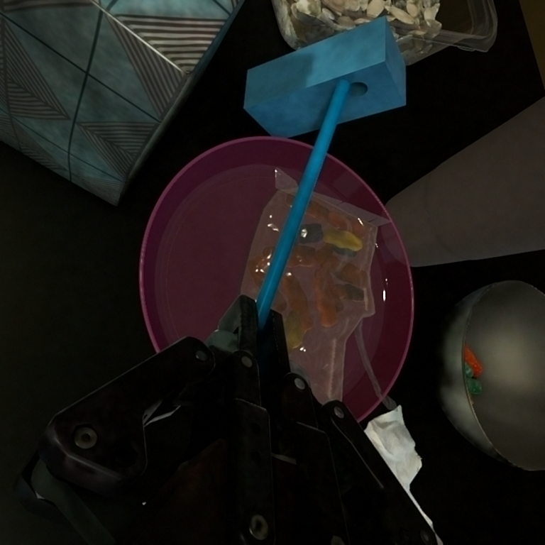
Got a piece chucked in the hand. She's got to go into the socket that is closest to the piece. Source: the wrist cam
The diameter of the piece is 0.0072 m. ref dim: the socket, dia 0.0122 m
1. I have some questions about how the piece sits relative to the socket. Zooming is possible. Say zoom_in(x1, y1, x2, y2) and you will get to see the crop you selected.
zoom_in(300, 40, 400, 140)
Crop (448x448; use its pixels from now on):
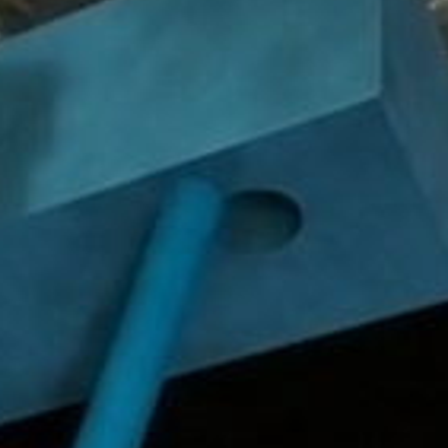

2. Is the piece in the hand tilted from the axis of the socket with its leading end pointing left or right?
Right

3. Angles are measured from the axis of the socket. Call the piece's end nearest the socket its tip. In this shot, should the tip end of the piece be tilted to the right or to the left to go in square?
It should be tilted to the left.

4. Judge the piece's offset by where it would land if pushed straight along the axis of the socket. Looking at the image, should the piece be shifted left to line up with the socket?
No

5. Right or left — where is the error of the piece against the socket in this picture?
Left

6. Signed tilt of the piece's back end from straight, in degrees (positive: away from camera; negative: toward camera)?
-6°

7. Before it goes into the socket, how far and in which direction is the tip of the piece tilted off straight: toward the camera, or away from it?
6° away from the camera

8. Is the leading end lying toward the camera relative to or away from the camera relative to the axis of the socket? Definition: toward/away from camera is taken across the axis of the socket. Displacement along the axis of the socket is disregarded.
Toward

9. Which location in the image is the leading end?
[198, 197]

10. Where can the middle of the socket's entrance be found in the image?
[253, 222]

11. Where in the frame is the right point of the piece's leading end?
[226, 201]

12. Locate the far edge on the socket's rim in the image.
[252, 254]

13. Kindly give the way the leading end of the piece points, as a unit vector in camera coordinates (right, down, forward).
[0.33, -0.89, 0.31]

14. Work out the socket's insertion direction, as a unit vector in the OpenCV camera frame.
[0.07, -0.96, 0.25]

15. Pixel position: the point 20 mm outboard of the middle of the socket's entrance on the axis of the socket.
[249, 359]

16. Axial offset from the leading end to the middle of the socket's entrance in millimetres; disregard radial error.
3 mm

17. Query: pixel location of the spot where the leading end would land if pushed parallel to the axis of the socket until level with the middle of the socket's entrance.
[198, 176]

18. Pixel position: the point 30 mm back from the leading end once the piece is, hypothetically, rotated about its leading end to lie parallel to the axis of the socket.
[190, 412]

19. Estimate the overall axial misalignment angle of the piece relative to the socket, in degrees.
16 degrees
